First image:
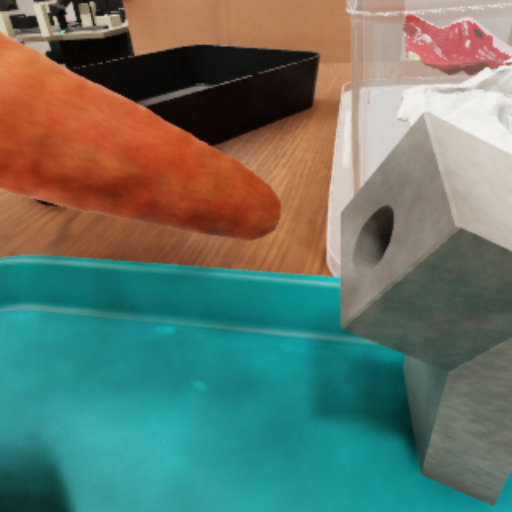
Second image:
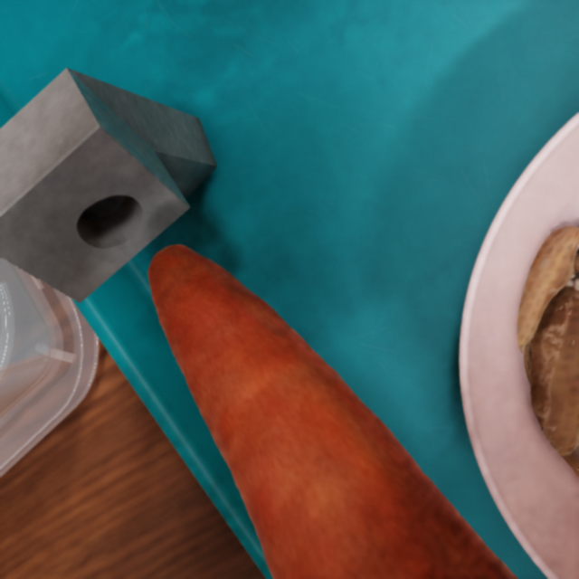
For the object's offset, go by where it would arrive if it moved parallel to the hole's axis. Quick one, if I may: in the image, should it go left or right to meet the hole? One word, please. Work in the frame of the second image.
left
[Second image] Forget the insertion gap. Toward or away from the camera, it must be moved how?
Away from the camera
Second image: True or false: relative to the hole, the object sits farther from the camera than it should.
False
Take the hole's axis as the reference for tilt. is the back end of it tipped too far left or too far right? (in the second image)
right
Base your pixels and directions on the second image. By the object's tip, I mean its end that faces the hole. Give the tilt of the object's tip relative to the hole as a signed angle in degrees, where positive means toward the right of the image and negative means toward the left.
-2°
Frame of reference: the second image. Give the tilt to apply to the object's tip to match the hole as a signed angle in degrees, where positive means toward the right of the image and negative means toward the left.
+2°
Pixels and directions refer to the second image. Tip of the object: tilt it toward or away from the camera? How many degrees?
Toward, 4°
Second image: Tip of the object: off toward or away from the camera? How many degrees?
Away, 4°
